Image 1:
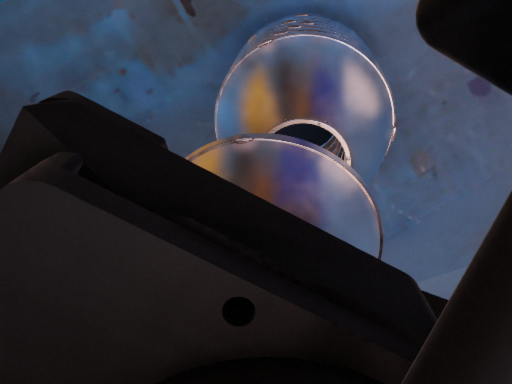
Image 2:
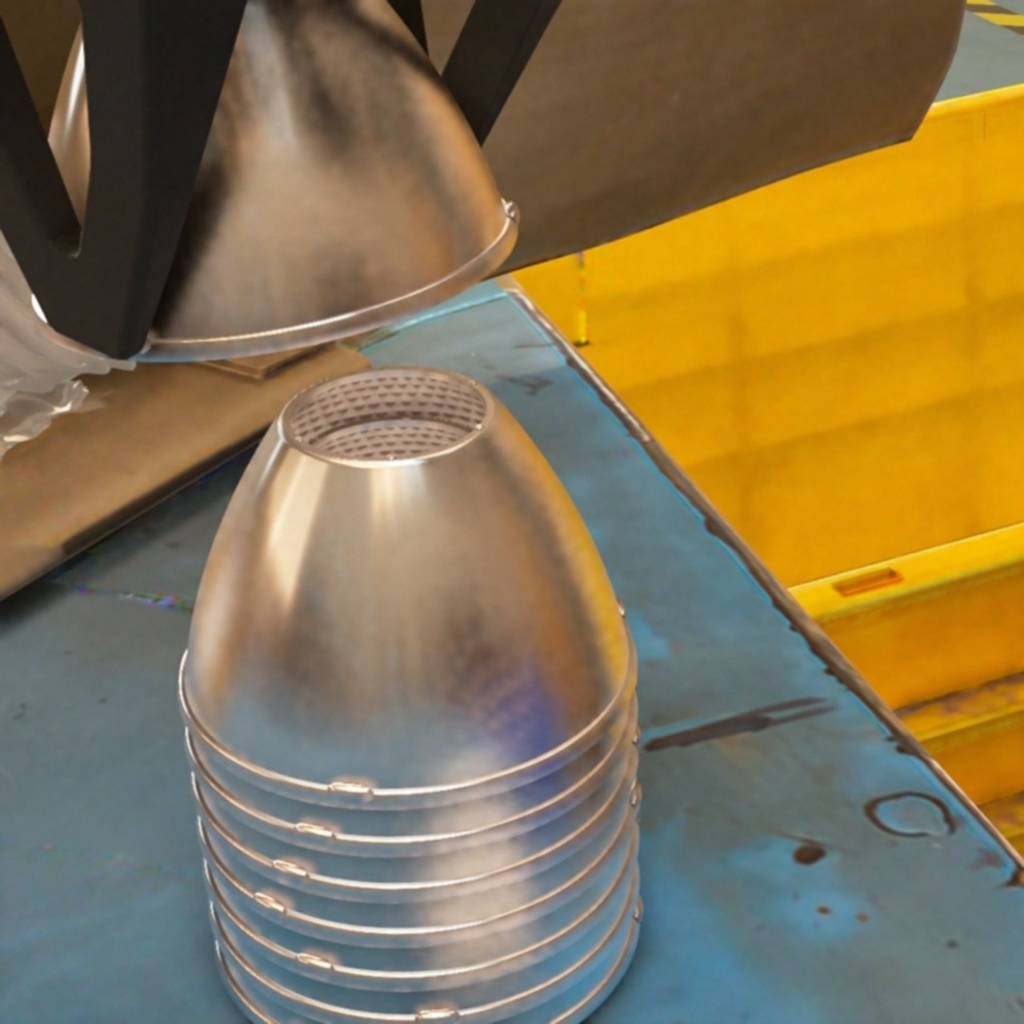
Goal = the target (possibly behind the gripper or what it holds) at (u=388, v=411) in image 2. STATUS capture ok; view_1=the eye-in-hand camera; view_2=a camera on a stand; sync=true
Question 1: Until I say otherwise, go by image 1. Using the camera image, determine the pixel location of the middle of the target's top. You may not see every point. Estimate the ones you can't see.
[302, 165]

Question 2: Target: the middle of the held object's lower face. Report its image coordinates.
[266, 237]

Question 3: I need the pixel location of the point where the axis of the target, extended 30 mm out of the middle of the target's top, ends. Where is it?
[301, 205]

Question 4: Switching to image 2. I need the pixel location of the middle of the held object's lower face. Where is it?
[276, 266]

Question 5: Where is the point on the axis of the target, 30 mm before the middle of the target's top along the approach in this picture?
[373, 216]

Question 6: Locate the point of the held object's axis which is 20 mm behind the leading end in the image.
[250, 133]

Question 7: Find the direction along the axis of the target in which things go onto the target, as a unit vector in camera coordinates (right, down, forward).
[0.04, 0.87, 0.49]

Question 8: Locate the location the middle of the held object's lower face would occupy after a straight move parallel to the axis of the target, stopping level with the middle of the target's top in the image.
[288, 379]

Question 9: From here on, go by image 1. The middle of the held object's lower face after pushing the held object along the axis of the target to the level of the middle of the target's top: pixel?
[270, 211]

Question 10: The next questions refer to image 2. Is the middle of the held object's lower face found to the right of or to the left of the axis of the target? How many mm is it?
Left, 14 mm

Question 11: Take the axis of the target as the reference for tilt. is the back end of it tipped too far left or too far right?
left

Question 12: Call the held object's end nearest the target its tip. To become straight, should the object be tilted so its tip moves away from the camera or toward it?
It should be tilted so its tip moves away from the camera.

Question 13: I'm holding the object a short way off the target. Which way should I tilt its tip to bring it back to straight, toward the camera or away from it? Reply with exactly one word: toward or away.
away

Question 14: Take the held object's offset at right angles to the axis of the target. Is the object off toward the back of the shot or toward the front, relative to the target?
Toward the back

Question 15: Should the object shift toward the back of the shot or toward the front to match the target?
Toward the front

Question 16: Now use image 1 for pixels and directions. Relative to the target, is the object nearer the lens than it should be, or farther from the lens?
Farther

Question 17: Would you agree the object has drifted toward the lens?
No

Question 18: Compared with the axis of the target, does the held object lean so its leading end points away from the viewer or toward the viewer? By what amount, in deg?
Toward, 6°
